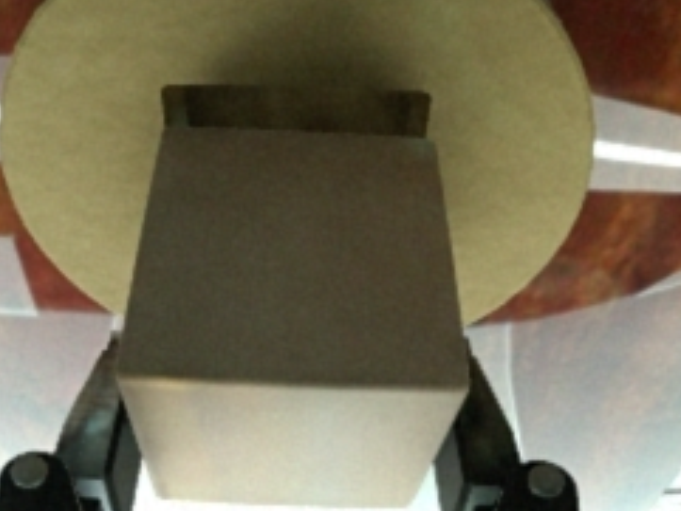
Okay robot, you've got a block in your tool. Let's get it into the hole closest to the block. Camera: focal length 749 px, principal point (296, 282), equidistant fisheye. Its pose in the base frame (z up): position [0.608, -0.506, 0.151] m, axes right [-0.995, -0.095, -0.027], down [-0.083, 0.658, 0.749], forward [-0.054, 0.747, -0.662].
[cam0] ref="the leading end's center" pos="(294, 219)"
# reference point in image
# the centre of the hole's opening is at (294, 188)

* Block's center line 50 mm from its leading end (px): (288, 415)
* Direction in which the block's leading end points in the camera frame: [0.02, -0.80, 0.60]
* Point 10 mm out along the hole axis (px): (292, 218)
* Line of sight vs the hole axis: 41°
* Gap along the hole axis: 0.7 cm
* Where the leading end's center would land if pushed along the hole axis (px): (294, 199)
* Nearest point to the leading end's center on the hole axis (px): (293, 209)
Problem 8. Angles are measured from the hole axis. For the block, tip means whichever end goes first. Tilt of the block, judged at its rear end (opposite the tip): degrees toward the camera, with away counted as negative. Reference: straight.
-4°
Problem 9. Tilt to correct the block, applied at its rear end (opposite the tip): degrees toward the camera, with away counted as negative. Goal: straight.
4°
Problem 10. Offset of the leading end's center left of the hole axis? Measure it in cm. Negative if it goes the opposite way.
0.0
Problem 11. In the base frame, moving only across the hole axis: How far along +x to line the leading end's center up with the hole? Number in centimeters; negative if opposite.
+0.1
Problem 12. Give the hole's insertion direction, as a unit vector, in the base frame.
[0.00, 0.00, -1.00]
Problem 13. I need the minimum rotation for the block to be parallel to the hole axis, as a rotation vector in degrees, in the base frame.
[4, 1, 0]
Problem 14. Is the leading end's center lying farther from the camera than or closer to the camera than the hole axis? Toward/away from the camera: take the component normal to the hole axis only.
Farther
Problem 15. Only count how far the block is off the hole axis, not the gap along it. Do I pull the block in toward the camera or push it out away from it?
Pull it in toward the camera, 3 mm.
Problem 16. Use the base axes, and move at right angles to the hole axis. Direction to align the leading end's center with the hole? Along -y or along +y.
-y
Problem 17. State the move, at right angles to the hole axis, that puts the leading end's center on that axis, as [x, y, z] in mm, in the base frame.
[0.5, -3.3, 0.0]
